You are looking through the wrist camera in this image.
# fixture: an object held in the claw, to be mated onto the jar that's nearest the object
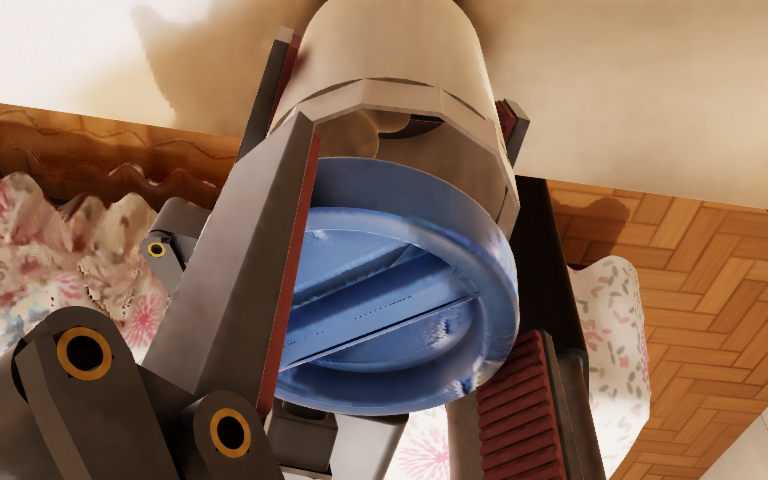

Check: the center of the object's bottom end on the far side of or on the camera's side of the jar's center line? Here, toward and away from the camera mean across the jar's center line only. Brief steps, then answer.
Leading end at [357, 279], jar at [383, 219]
Gap along the axis ≈ 17.9 mm
Pushed straight on, it lands at [361, 236]
Its miss has a component of 18.3 px away from the camera
Scale that way ≈ 2.55 px/mm
Offset = 18.3 / 2.55 = 7.2 mm
=> far side
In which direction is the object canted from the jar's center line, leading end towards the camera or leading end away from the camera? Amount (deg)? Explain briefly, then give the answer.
If it were straight, the object would be seen about 46° from end-on
It's seen about 49° from end-on
Its back end leans 49 - 46 = 3° away from the camera, so its leading end points towards the camera
=> towards, 3 degrees
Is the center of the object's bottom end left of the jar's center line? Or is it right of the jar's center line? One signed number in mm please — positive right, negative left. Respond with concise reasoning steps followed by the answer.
Leading end at [357, 279], jar at [383, 219]
Gap along the axis ≈ 17.9 mm
Pushed straight on, it lands at [361, 236]
Its miss has a component of 21.6 px left
Scale that way ≈ 3.41 px/mm
Offset = 21.6 / 3.41 = 6.3 mm
=> -6.3
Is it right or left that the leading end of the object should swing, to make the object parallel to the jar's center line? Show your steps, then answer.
Leading end at [357, 279]
10 mm back along its center line: [353, 307]
If it were straight, that would be at [355, 306]
The difference has a component of 1.6 px left
At about 3.75 px/mm, that's 1.6 / 3.75 = 0.4 mm
Its back end leans asin(0.4 / 10) = 2° that way, so its leading end points right
=> left
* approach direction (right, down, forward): [0.03, -0.68, 0.74]
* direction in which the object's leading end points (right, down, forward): [0.08, -0.70, 0.71]
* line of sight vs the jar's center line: 41 degrees
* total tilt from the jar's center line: 3 degrees
